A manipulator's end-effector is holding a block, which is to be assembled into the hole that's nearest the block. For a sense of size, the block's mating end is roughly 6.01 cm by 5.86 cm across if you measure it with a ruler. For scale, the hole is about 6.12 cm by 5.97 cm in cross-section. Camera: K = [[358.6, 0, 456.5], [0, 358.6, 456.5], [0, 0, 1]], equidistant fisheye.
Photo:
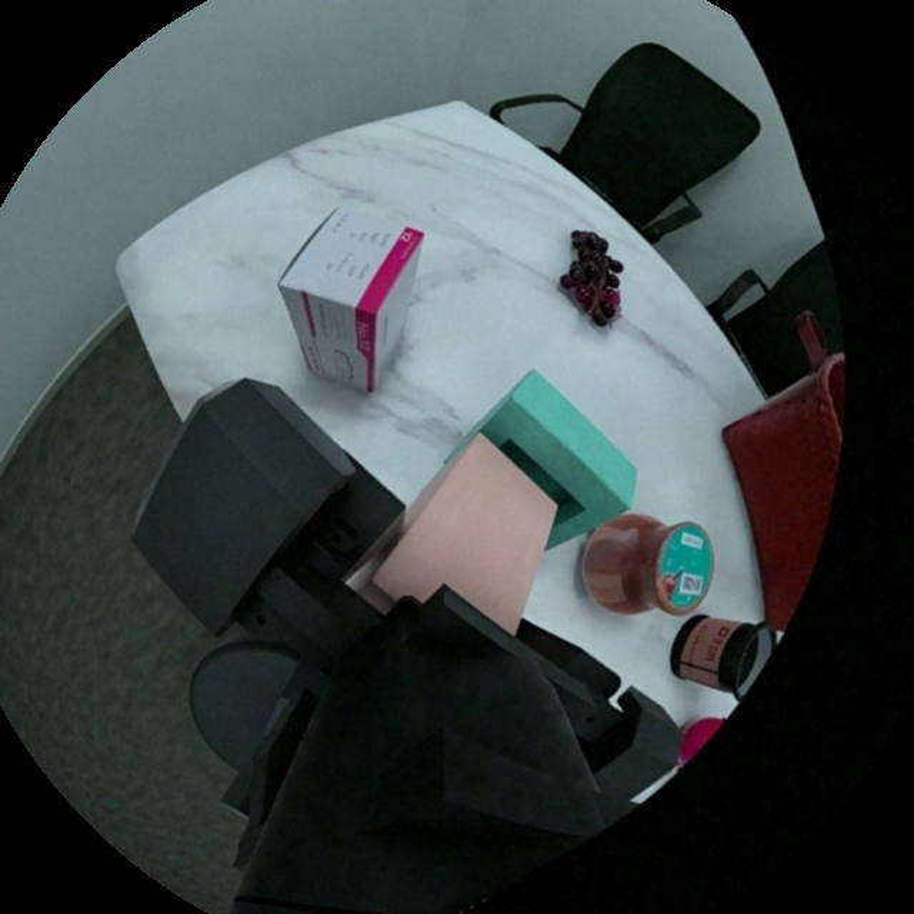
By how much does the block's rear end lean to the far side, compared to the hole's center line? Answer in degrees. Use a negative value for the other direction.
-7.6
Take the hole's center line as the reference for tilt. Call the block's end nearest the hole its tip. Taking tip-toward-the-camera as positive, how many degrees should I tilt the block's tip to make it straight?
7.6 degrees
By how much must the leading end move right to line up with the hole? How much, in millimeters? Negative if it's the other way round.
+16
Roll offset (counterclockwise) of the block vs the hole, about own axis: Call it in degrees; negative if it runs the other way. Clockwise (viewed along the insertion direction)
-1.9
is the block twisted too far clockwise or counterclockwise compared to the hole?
clockwise
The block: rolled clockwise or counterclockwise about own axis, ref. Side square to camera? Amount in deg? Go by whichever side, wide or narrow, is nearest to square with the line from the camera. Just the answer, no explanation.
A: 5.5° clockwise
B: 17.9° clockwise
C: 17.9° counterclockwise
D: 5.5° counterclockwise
B
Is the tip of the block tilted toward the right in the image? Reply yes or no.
no
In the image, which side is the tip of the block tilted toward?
Left
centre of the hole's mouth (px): [518, 497]
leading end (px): [488, 495]
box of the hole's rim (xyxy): [456, 437, 587, 542]
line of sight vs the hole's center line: 48.2°
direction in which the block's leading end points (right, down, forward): [0.39, -0.52, 0.76]
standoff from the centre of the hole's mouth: 11 mm
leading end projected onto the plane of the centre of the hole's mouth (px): [496, 483]
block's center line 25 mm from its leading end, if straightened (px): [469, 525]
